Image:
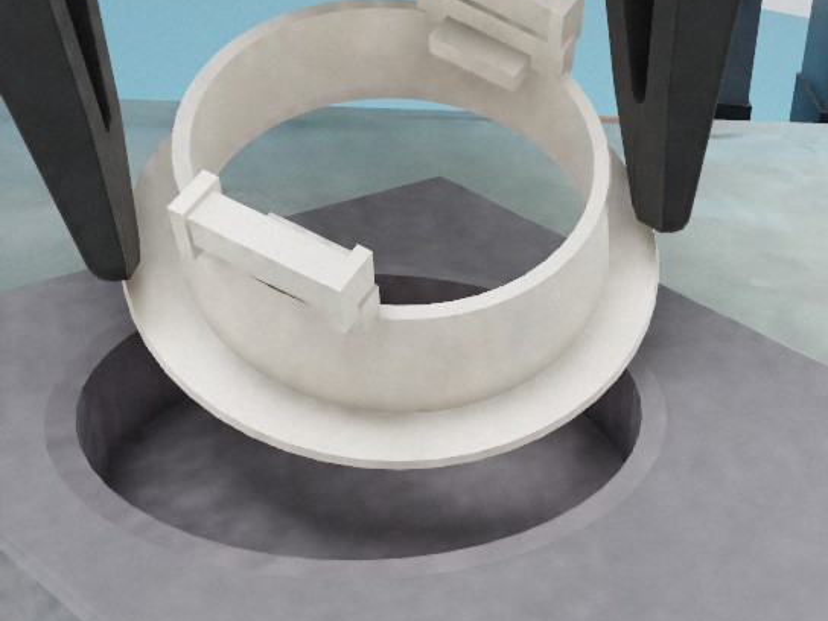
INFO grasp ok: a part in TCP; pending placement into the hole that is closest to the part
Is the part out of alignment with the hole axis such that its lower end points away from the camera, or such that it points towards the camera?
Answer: Away

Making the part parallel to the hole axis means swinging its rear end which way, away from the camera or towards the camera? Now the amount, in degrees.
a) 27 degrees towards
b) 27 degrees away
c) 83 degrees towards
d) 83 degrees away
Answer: b

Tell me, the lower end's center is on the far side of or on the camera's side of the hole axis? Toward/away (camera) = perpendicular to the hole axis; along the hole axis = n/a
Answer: Far side

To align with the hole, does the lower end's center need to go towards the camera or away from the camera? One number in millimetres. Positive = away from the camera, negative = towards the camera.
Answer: -9.8

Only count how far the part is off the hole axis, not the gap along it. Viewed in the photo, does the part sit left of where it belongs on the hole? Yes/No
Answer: No

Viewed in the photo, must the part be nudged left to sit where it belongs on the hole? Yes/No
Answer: Yes

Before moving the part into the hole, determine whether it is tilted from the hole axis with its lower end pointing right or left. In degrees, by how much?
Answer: Right, 1 degree

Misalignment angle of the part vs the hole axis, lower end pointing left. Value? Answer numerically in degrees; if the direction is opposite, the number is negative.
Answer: -1
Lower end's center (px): (404, 248)
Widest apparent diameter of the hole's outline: 566 px
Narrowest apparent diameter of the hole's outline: 286 px
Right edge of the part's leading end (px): (656, 251)
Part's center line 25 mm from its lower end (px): (398, 100)
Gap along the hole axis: 14.6 mm
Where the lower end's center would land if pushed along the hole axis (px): (405, 353)
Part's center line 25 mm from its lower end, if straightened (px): (401, 42)
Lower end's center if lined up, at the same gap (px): (373, 284)
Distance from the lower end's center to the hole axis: 10.4 mm
